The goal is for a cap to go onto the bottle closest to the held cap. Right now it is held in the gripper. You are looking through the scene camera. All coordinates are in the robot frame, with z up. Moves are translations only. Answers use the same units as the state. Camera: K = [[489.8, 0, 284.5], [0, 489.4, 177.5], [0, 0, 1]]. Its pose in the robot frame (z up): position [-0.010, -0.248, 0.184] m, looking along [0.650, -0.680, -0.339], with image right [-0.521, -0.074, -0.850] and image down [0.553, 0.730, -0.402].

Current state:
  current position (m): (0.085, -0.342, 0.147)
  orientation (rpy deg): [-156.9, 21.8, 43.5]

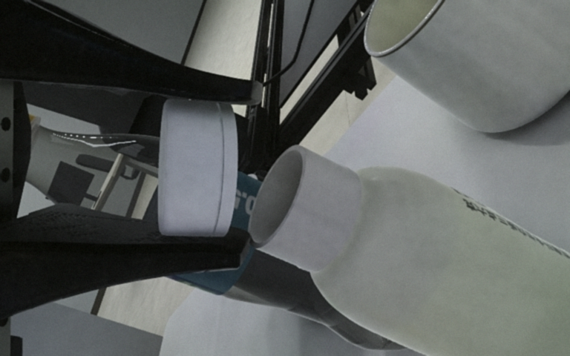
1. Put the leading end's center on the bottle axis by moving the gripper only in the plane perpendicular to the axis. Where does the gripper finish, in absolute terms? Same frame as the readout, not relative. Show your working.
Now at (0.085, -0.342, 0.147)
Move by (-0.001, 0.002, 0.000)
x: 0.085 - 0.001 = 0.084
y: -0.342 + 0.002 = -0.340
z: 0.147 + 0.000 = 0.147
=> (0.084, -0.340, 0.147)
